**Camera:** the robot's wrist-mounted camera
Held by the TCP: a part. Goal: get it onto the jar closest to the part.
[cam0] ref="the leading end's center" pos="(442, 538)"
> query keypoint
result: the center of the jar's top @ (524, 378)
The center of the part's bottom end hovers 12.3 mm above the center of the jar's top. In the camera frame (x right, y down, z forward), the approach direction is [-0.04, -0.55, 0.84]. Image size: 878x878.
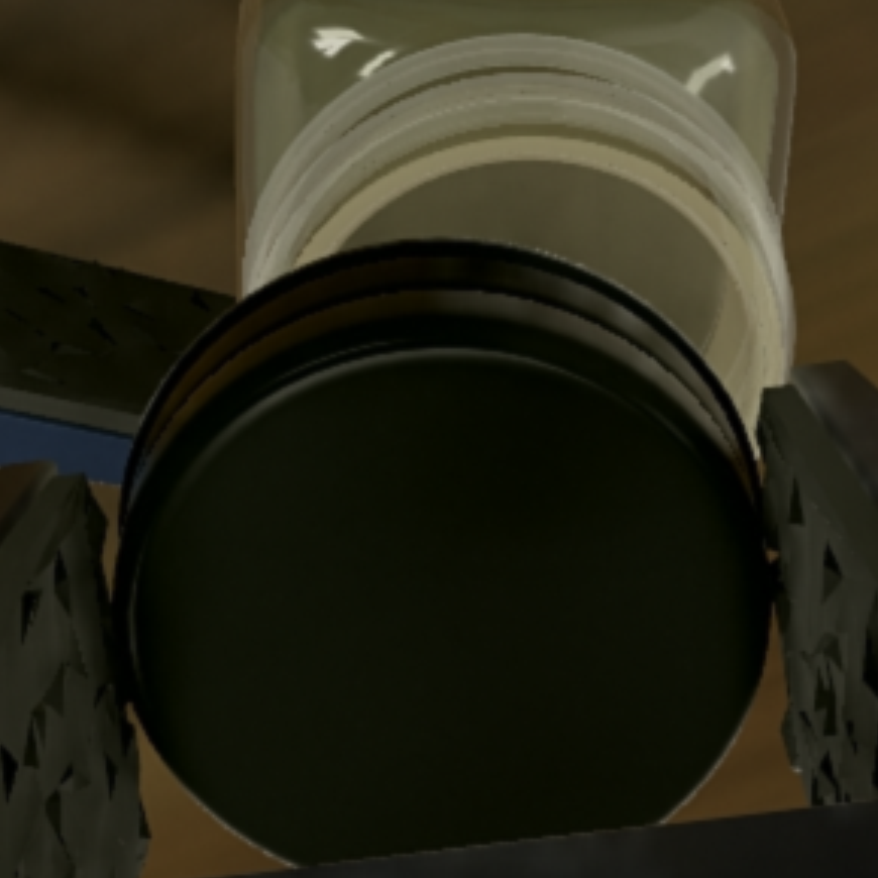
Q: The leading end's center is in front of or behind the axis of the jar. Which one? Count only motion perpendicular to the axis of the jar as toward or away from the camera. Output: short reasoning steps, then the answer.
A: Leading end at (442, 538), jar at (524, 378)
Gap along the axis ≈ 12.3 mm
Pushed straight on, it lands at (436, 443)
Its miss has a component of 56.6 px away from the viewer
Scale that way ≈ 12.89 px/mm
Offset = 56.6 / 12.89 = 4.4 mm
=> behind
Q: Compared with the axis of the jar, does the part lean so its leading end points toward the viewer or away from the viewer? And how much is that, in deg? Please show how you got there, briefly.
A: Leading end at (442, 538)
10 mm back along its center line: (442, 611)
If it were straight, that would be at (447, 624)
The difference has a component of 12.4 px toward the viewer
At about 13.62 px/mm, that's 12.4 / 13.62 = 0.9 mm
Its back end leans asin(0.9 / 10) = 5° that way, so its leading end points away from the viewer
=> away, 5°
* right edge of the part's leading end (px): (763, 513)
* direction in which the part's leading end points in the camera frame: [-0.01, -0.47, 0.88]
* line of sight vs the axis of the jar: 29°
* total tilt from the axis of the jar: 5°
